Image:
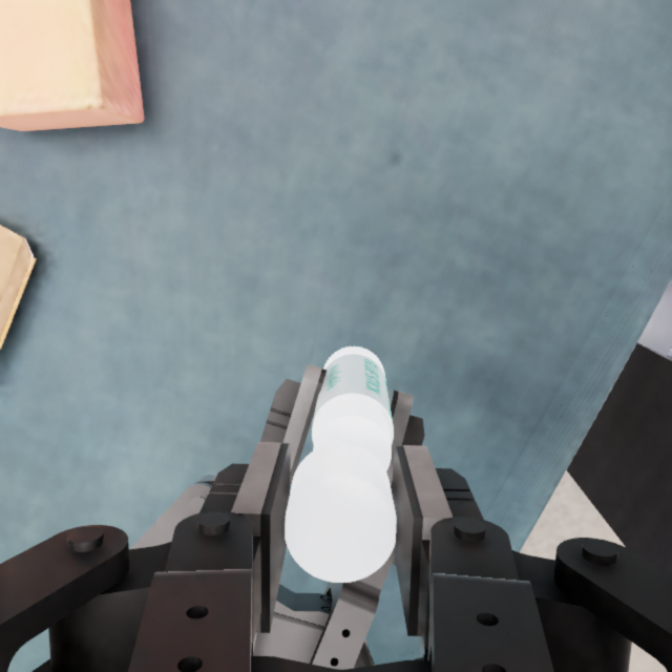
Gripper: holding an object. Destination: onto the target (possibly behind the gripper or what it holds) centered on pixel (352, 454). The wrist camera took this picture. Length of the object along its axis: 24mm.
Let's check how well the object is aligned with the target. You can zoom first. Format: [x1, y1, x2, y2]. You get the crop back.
[260, 370, 480, 590]
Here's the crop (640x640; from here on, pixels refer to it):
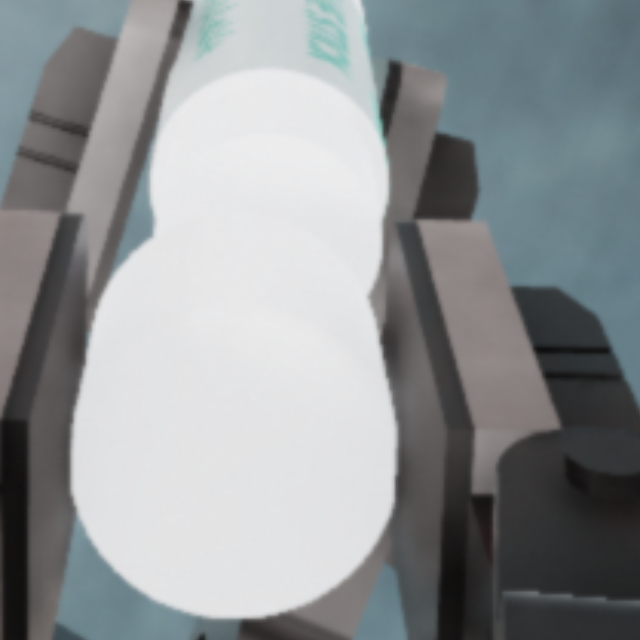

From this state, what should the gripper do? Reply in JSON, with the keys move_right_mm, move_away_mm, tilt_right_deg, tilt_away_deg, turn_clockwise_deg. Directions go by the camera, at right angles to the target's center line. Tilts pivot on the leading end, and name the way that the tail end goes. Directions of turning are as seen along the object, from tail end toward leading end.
{"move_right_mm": 2.6, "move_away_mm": -3.8, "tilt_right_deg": -1, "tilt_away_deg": 4, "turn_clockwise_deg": 0}

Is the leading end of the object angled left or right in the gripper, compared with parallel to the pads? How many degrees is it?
0.0°
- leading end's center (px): (234, 351)
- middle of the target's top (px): (268, 245)
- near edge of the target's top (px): (271, 134)
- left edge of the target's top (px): (152, 241)
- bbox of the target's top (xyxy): [152, 135, 382, 351]
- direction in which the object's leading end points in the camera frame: [0.01, -0.13, 0.99]
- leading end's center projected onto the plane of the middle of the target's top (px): (237, 284)
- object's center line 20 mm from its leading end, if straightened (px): (229, 462)
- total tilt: 4.0°
